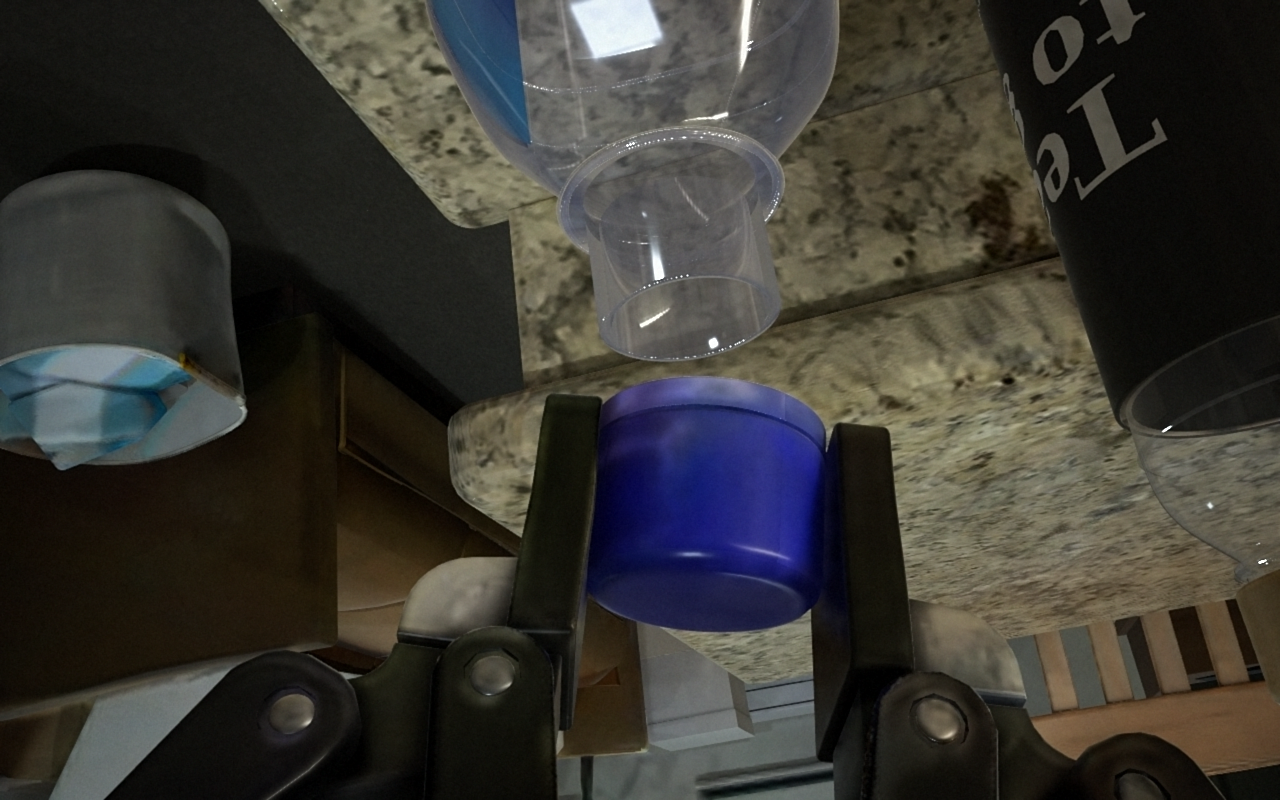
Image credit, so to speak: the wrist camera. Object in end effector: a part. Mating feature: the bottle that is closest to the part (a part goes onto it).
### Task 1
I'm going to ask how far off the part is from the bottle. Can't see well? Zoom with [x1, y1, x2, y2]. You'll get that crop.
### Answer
[350, 140, 930, 720]
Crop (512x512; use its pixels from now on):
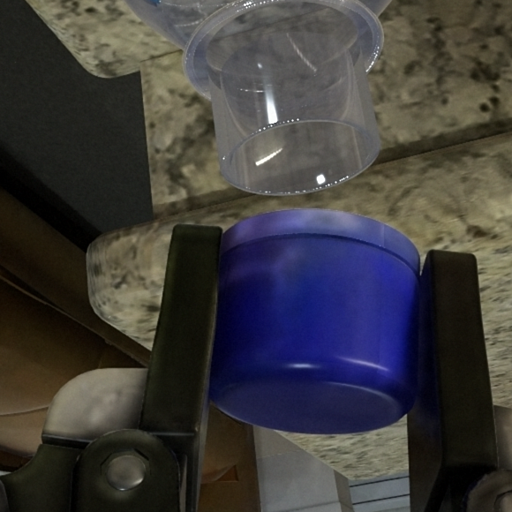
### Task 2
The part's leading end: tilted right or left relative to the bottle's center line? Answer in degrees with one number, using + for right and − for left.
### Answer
+11
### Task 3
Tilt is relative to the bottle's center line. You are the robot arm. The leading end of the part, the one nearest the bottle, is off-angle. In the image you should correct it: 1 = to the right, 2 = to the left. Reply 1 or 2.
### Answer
2
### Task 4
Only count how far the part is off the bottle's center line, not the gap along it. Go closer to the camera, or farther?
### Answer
Closer.
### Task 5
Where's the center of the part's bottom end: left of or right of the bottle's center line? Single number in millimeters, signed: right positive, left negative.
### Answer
0
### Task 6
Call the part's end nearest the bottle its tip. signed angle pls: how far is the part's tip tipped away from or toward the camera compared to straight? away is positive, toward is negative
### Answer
+5°
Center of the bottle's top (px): [300, 158]
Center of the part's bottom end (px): [317, 258]
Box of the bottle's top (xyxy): [220, 114, 380, 195]
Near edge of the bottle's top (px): [293, 117]
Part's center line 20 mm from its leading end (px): [309, 385]
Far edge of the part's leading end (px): [322, 300]
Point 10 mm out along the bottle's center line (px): [309, 215]
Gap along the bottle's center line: 16 mm
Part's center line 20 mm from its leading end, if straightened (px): [338, 387]
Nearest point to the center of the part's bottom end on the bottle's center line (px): [316, 253]
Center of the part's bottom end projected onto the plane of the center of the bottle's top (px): [301, 163]
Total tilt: 13°
